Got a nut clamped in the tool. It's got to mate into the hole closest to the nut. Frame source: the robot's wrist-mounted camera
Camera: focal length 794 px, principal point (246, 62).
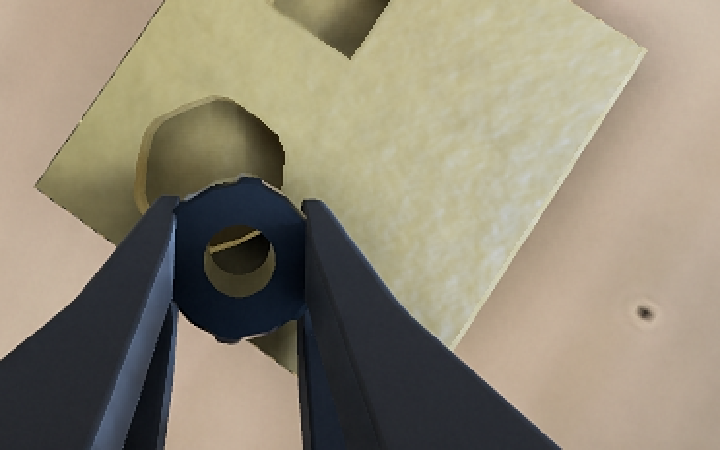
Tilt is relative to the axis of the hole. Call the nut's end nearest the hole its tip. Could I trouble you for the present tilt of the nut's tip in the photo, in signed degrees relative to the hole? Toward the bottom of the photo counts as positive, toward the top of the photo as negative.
-2°

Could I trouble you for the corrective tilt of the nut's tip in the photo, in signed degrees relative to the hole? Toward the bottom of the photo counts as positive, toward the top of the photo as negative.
+2°

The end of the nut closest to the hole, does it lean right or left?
It leans left.

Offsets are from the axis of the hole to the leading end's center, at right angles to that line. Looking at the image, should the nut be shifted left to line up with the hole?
Yes

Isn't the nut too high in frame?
No

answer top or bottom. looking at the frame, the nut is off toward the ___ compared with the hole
bottom

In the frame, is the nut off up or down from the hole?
down
